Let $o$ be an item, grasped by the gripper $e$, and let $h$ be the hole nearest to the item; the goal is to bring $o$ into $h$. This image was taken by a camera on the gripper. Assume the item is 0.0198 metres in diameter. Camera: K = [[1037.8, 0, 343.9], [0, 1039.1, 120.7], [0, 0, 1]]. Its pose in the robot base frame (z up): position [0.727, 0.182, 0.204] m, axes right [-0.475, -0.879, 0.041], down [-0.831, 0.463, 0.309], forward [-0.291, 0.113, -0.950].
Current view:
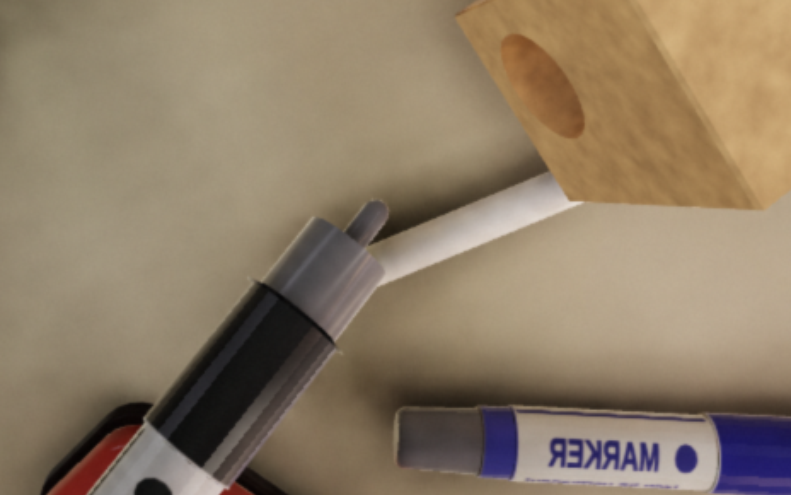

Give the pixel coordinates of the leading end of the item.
(383, 202)

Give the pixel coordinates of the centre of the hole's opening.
(541, 86)

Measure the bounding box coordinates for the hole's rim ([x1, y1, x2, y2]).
[500, 33, 584, 138]

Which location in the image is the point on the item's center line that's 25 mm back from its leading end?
(290, 320)

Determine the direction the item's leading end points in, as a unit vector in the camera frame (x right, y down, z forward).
[0.61, -0.75, 0.26]

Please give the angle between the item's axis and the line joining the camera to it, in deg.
77.1

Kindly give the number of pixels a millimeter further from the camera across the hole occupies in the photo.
2.4

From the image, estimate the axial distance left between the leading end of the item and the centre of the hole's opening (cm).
3.23

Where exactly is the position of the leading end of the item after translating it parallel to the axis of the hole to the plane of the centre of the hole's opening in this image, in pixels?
(530, 98)

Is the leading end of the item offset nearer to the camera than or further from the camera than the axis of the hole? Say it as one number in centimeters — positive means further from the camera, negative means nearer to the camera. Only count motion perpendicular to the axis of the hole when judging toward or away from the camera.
0.67

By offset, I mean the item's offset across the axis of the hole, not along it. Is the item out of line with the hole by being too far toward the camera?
No

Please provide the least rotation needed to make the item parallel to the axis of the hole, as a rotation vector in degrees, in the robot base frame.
[-7, 5, -14]

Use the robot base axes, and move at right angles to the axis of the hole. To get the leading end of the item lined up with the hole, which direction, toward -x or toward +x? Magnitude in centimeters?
0.31 cm +x

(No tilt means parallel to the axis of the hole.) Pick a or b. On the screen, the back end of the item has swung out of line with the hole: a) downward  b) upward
a

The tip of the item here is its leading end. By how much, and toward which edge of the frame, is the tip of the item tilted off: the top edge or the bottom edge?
16.1° toward the top edge

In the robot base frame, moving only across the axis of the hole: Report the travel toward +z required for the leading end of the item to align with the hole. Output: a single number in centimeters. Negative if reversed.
0.55

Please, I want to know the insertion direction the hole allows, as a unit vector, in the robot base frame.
[0.00, -0.93, -0.36]

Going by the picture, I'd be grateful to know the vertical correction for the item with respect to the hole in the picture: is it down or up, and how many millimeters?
Up, 0.6 mm
